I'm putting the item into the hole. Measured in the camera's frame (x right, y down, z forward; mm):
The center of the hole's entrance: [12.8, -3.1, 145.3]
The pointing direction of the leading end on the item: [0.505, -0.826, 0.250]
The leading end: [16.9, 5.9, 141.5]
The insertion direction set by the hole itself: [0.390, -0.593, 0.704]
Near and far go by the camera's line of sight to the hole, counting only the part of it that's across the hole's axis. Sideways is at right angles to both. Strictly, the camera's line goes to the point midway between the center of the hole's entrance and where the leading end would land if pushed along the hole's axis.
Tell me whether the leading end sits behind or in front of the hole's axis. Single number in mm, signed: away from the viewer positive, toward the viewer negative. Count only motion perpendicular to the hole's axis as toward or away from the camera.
2.1
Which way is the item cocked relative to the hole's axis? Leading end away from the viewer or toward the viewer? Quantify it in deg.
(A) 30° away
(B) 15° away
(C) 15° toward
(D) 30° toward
D
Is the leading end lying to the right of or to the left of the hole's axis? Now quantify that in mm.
8.2 mm right
